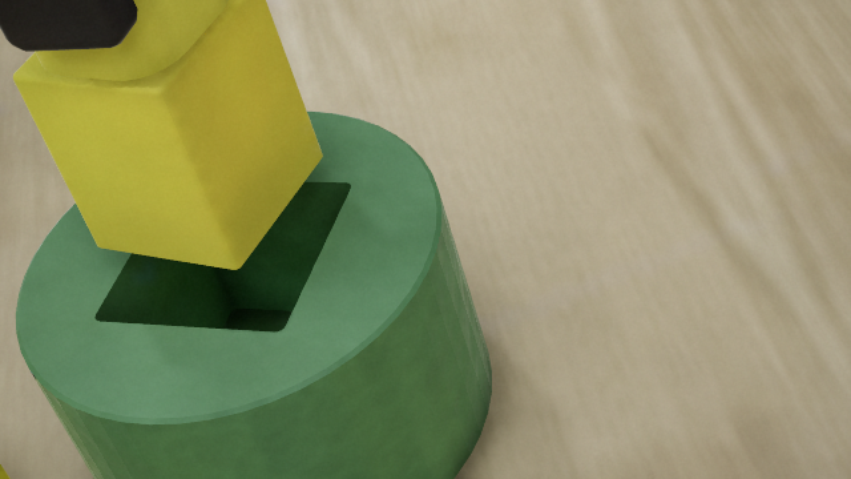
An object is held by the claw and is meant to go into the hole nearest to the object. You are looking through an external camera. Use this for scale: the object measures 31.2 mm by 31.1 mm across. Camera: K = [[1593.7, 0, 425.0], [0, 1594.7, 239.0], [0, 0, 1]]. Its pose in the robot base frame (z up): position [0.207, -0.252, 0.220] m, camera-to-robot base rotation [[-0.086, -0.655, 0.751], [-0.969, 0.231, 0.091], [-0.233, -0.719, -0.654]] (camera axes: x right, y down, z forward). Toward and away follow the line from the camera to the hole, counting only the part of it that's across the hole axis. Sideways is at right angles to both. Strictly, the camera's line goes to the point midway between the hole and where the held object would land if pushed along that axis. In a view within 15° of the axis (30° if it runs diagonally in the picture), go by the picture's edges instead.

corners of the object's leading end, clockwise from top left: [186, 138], [325, 154], [238, 272], [95, 248]
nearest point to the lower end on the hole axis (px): [215, 227]
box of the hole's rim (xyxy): [91, 178, 353, 332]
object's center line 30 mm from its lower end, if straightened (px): [153, 68]
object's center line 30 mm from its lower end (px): [152, 65]

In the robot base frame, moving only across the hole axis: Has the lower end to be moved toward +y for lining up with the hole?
no
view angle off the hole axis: 51 deg

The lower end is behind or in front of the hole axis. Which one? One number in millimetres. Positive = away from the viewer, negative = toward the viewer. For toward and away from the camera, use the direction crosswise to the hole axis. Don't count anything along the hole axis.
7.6

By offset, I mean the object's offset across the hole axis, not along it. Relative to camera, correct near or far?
Near
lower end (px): [211, 201]

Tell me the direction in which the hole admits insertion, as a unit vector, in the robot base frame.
[0.00, 0.00, -1.00]
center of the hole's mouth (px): [225, 250]

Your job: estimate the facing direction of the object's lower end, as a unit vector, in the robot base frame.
[-0.03, -0.01, -1.00]

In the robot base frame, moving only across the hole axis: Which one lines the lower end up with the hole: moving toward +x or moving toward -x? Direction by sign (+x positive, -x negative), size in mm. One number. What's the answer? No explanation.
-7.6

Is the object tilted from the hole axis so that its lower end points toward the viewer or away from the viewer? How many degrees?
toward, 2 deg

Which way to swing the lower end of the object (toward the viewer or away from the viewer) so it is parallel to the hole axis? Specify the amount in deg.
away, 2 deg
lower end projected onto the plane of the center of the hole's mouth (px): [221, 223]

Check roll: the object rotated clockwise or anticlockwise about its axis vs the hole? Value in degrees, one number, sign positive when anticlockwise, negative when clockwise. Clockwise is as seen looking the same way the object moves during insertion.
-9

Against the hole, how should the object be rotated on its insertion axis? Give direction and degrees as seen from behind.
Anticlockwise 9°
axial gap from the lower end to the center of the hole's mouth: 5.5 mm

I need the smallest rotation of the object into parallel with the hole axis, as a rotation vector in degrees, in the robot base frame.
[0, -2, 0]
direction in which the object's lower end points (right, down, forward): [0.24, 0.74, 0.63]
